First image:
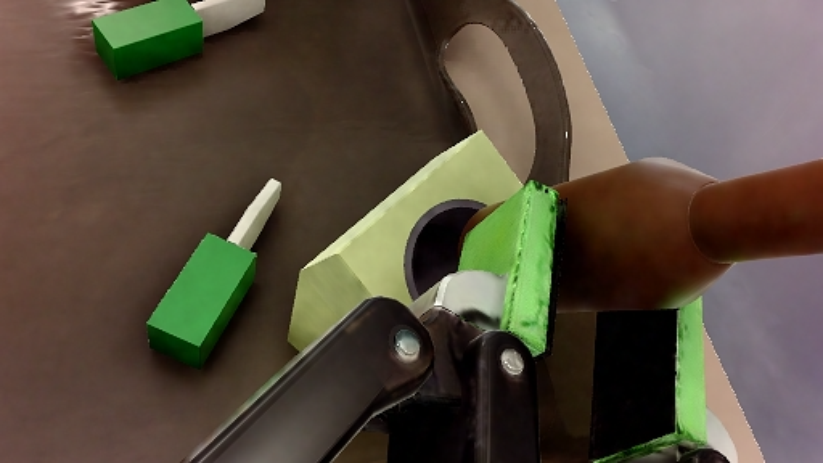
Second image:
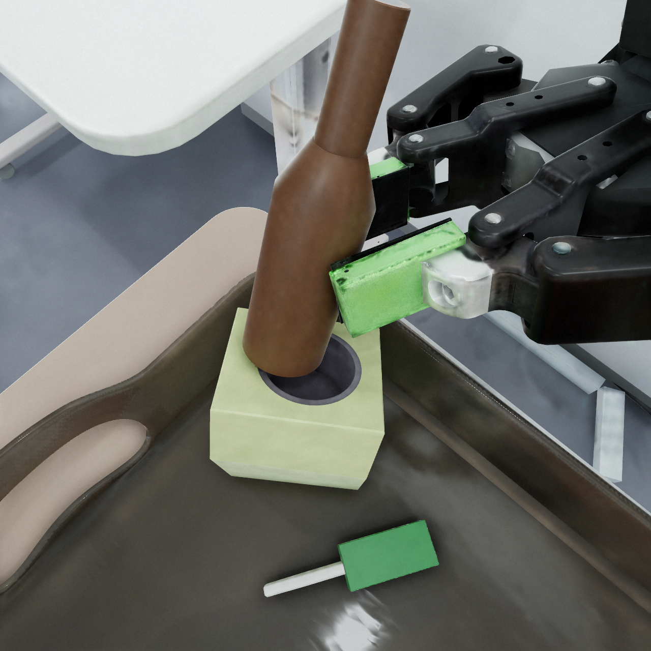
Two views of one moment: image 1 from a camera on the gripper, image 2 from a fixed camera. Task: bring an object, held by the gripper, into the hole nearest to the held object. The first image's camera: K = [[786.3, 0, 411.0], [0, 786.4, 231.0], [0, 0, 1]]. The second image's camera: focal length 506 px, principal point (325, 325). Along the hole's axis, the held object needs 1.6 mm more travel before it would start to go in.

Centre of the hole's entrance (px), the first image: (469, 269)
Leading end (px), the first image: (507, 258)
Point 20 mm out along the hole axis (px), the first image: (513, 255)
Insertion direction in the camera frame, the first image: [-0.43, 0.19, 0.88]
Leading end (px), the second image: (283, 346)
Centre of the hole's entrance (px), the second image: (309, 363)
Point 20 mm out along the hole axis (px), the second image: (318, 319)
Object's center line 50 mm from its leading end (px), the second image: (318, 220)
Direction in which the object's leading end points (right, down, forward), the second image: [-0.25, 0.73, 0.64]
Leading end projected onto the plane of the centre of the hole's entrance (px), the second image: (282, 350)
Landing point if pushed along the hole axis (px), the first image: (503, 259)
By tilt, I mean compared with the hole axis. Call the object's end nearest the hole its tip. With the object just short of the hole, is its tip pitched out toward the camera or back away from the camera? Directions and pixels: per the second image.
Out toward the camera
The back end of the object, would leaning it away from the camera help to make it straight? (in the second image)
No
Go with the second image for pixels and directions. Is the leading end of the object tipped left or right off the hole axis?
Left
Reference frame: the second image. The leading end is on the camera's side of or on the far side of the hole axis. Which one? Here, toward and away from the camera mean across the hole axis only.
Far side
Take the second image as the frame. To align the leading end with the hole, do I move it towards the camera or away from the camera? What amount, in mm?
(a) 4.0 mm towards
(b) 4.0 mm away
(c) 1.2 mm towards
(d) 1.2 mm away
a
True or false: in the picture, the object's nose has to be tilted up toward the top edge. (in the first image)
False
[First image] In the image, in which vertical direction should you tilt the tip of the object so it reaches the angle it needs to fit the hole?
Down
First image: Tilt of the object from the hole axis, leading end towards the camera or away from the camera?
Away
